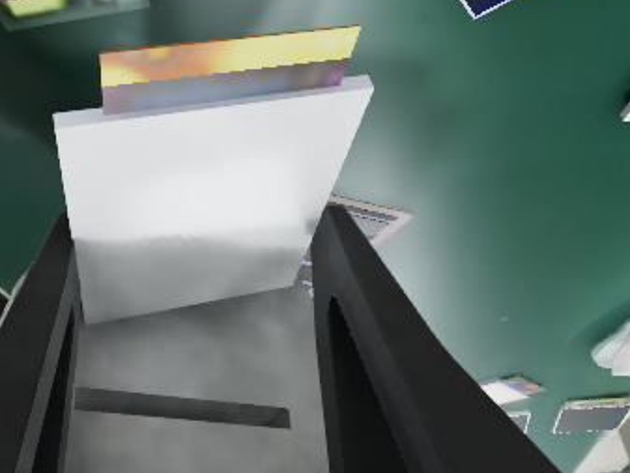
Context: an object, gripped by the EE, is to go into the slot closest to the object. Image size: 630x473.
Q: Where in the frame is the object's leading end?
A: x=191, y=299
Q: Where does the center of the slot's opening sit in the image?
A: x=188, y=408
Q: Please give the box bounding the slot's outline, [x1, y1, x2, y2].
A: [73, 386, 291, 429]
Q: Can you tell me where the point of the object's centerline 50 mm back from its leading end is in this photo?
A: x=214, y=158
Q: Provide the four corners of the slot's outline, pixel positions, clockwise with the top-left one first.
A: x=75, y=386, x=288, y=408, x=291, y=429, x=73, y=409
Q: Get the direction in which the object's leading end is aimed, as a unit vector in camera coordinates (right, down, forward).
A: [-0.09, 0.62, 0.78]
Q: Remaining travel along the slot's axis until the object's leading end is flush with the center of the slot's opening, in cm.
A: 0.70 cm
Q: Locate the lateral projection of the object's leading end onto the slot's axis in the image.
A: x=202, y=398
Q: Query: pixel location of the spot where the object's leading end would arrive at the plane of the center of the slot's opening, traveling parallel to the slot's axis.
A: x=178, y=312
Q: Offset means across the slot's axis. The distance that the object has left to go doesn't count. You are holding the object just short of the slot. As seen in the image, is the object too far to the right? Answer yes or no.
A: No
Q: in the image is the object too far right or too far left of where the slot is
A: too far left
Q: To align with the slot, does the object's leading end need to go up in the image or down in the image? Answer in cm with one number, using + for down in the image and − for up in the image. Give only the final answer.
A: 1.98
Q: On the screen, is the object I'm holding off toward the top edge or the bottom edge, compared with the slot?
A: top
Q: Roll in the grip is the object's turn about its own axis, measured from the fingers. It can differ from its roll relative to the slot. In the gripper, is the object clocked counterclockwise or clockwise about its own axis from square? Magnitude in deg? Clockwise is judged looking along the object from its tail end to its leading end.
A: Counterclockwise, 11°
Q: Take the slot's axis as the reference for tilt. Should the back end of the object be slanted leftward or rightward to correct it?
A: It should be slanted rightward.
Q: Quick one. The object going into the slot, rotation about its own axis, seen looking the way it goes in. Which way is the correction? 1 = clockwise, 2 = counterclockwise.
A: 1
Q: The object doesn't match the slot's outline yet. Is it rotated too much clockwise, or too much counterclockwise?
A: It's rotated too much counterclockwise.
